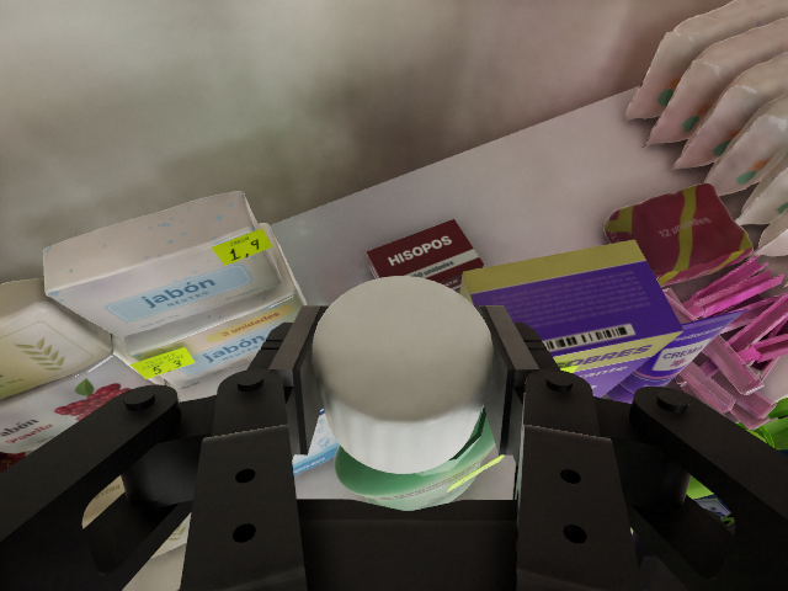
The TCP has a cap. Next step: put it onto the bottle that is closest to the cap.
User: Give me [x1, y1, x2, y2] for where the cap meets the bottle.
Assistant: [300, 290, 600, 590]
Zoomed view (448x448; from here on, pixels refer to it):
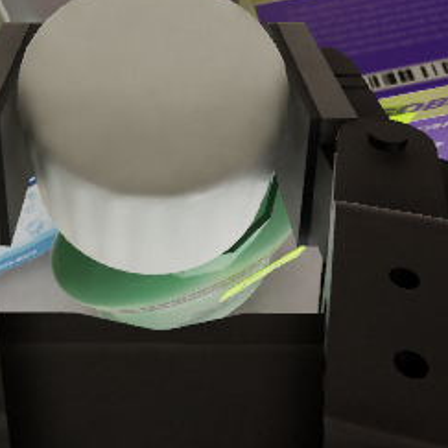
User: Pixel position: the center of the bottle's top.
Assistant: (189,166)
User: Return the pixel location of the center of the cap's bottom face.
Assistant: (151,164)
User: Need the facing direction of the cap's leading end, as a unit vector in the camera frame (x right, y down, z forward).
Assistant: [0.00, 0.59, 0.81]
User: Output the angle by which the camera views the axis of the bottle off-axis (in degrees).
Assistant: 14.1
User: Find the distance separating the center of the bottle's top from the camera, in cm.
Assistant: 14.6 cm
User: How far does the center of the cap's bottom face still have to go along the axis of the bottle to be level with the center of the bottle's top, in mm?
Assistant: Hard to tell from nearly end-on: roughly 0 to 13 mm. A look from the side would help.
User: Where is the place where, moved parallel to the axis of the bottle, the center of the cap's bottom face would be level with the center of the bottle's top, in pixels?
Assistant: (152,176)
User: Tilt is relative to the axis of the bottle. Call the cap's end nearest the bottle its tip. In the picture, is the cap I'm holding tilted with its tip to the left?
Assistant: Yes
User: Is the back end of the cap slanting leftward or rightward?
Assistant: It slants rightward.
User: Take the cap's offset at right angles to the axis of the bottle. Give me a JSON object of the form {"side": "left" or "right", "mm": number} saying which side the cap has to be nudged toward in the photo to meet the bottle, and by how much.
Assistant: {"side": "right", "mm": 7}
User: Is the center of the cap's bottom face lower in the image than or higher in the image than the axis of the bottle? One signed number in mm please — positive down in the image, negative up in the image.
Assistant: 2
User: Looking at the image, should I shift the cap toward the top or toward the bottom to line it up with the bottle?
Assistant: Shift it toward the top of the image.
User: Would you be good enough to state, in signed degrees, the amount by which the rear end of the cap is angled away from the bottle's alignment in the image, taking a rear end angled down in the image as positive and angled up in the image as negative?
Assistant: -9.4°
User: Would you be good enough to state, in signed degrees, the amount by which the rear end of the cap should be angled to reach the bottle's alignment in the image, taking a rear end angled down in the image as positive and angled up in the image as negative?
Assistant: +9.4°
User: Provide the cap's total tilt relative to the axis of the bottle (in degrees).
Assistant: 9.6
